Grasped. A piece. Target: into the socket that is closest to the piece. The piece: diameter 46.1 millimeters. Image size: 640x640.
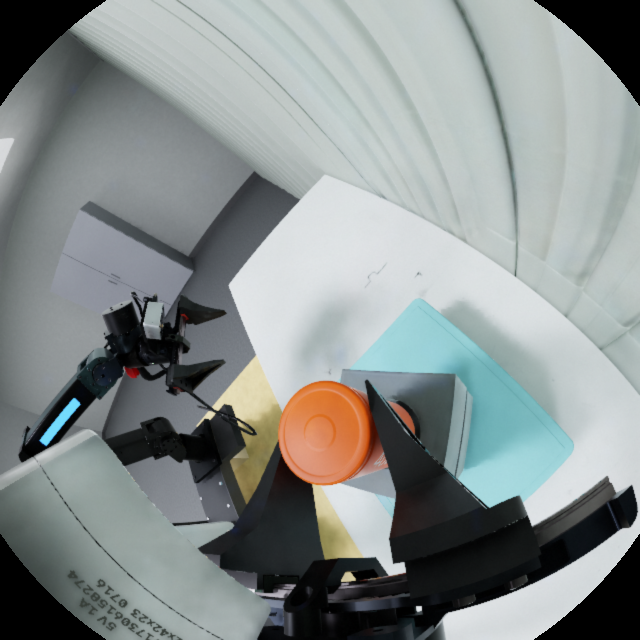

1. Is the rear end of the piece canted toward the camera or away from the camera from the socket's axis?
toward
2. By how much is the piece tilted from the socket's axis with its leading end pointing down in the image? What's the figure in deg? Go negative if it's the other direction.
1.2
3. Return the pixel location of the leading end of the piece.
(382, 434)
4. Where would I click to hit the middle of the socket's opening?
(385, 434)
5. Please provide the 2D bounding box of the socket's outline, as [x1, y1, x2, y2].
[353, 398, 420, 469]
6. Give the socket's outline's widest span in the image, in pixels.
70 px
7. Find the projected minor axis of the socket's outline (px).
66 px
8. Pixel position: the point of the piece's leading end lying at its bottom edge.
(382, 467)
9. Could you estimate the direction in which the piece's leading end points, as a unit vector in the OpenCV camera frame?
[0.53, 0.38, 0.76]
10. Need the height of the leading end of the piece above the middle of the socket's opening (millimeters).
6.5 mm
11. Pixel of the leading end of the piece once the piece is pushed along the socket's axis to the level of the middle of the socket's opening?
(385, 434)
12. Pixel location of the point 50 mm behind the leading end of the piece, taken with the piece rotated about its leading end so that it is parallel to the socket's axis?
(344, 436)
